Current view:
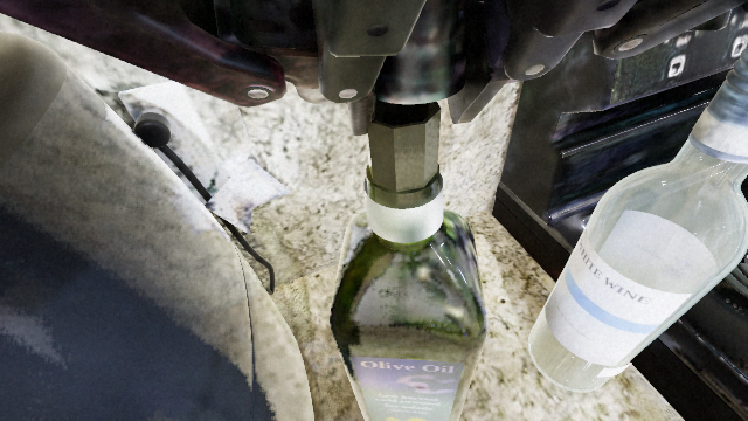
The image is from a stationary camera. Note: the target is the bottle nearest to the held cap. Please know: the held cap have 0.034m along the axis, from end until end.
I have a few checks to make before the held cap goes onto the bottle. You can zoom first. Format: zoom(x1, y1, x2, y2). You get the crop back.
zoom(320, 0, 500, 180)
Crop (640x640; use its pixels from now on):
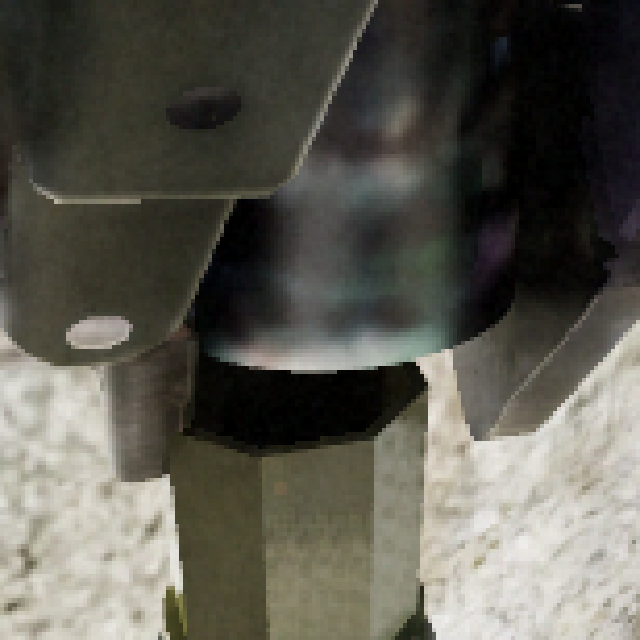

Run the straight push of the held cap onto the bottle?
Not yet. Tilt the held cap's tail end 3° nearer to the camera, pivoting on its bottom. Shift the held cap 4.3 mm to the left and 1.8 mm nearer to the camera. Then guide it straight on.
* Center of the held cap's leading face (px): (332, 291)
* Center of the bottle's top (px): (285, 379)
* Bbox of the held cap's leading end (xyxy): [156, 226, 516, 371]
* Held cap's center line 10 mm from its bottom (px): (331, 170)
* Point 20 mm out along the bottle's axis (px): (277, 148)
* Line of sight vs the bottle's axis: 61°
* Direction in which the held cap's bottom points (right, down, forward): [0.09, 0.74, 0.67]
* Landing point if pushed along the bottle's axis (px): (332, 367)
